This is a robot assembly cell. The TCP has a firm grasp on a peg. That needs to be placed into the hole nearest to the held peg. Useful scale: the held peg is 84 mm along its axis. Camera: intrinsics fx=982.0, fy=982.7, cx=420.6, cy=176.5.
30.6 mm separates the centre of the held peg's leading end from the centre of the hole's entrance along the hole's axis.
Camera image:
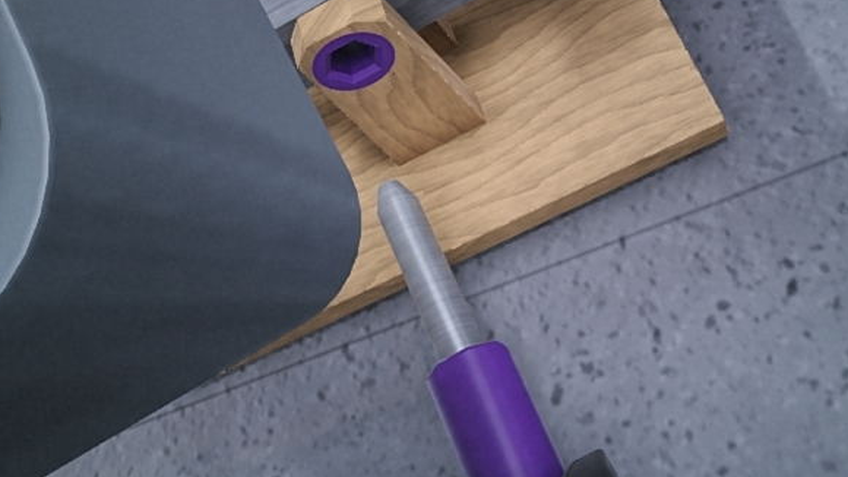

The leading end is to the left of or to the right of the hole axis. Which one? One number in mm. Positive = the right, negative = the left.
-0.3

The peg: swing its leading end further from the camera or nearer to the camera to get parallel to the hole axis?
further

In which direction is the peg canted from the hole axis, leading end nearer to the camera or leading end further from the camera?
nearer

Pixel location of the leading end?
[388, 185]

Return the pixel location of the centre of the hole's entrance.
[354, 61]

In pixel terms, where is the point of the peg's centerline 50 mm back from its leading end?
[500, 438]

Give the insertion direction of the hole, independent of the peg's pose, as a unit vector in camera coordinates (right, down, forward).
[-0.25, -0.80, 0.55]

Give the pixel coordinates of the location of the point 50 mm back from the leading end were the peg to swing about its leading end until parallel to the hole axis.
[462, 443]

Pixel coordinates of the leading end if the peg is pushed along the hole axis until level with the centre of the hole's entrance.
[352, 62]
